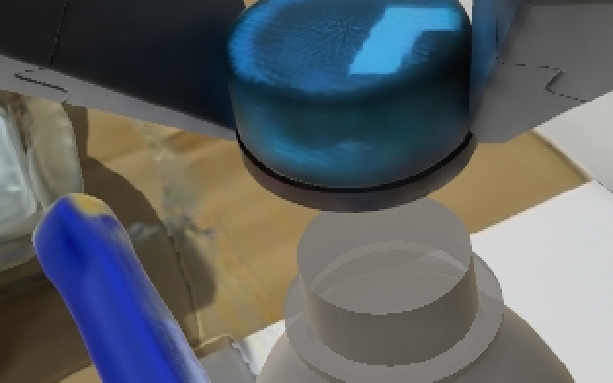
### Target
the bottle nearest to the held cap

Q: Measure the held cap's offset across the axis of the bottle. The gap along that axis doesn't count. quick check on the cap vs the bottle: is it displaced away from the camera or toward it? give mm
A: toward the camera, 2.4 mm
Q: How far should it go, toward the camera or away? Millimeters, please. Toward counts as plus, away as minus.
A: -2.4 mm
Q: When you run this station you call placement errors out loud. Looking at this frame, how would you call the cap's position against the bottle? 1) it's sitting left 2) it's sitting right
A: 1
